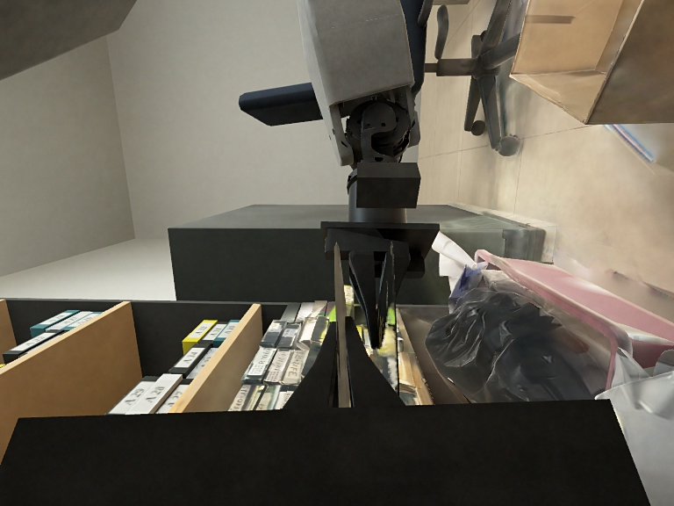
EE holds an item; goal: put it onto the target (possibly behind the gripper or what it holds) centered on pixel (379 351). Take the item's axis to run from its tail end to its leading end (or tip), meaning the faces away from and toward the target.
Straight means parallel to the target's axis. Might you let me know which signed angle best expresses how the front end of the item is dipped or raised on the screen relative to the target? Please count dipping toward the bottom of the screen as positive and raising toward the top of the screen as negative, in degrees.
-3°

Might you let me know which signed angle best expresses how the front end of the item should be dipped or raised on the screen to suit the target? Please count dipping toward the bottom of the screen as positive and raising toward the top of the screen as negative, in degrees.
+3°

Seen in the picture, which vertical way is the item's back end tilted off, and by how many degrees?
Down, 3°

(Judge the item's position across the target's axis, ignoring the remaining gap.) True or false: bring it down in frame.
True

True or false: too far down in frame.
False

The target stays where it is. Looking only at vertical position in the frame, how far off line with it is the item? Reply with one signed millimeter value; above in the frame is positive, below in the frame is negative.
+3.6 mm
